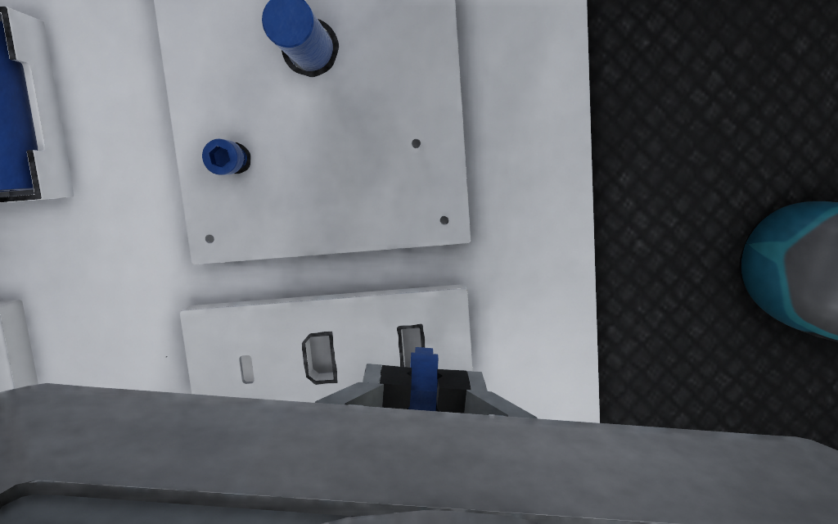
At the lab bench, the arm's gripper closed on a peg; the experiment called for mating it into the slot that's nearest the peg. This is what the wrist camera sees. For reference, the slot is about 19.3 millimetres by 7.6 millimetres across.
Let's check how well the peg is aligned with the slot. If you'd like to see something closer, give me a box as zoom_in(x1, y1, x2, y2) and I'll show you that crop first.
zoom_in(360, 290, 490, 420)
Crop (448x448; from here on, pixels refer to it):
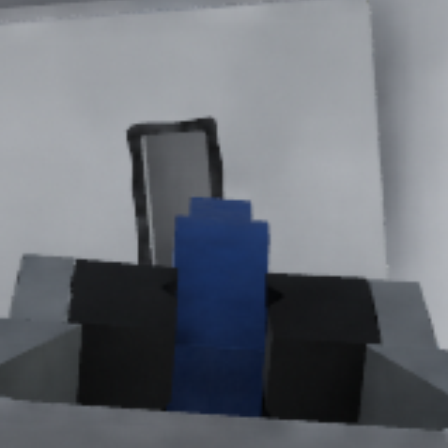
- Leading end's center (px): [214, 281]
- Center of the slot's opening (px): [179, 214]
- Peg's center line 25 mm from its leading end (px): [214, 394]
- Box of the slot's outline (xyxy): [140, 130, 218, 296]
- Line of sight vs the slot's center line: 18.0°
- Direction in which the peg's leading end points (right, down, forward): [0.01, -0.22, 0.98]
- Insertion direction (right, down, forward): [0.00, -0.16, 0.99]
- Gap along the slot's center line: 25.3 mm
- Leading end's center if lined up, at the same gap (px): [177, 291]
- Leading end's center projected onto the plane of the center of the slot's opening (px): [212, 205]
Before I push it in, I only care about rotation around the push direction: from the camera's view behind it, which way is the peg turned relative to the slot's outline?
Clockwise
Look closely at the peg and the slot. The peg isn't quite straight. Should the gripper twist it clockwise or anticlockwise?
anticlockwise
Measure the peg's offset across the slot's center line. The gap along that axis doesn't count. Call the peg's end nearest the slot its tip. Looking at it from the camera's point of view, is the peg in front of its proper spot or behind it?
front
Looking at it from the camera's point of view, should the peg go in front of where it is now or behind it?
behind
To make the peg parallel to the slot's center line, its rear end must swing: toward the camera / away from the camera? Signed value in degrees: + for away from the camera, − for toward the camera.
-3.5
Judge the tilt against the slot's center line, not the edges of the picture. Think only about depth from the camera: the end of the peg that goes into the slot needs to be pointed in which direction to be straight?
Away from the camera
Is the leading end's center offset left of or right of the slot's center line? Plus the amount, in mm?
Right, 3.8 mm
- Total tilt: 3.5°
